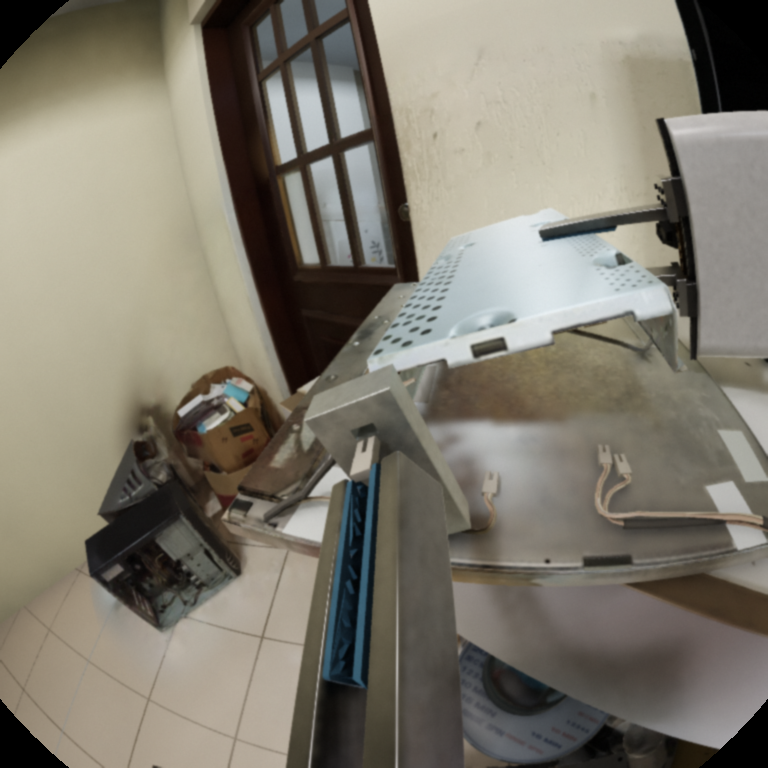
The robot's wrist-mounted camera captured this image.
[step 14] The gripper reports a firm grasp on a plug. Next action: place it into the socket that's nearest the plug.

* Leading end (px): (369, 442)
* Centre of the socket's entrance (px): (364, 431)
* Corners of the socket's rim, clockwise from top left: (349, 430), (372, 422), (379, 432), (356, 440)
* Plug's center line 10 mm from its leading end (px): (364, 467)
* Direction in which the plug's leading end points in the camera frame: [0.09, -0.53, 0.85]
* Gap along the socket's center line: 2.1 mm
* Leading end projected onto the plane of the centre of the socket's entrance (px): (369, 437)

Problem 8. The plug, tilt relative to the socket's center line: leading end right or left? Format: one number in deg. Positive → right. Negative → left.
1

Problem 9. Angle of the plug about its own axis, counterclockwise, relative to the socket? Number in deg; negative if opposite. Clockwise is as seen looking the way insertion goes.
6

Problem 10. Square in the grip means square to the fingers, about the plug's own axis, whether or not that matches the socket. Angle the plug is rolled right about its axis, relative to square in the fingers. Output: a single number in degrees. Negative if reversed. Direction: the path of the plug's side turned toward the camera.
8

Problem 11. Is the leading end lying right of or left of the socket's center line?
Right

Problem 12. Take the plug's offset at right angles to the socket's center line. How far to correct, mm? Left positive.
1.7 mm

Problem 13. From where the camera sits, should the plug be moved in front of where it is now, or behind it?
in front
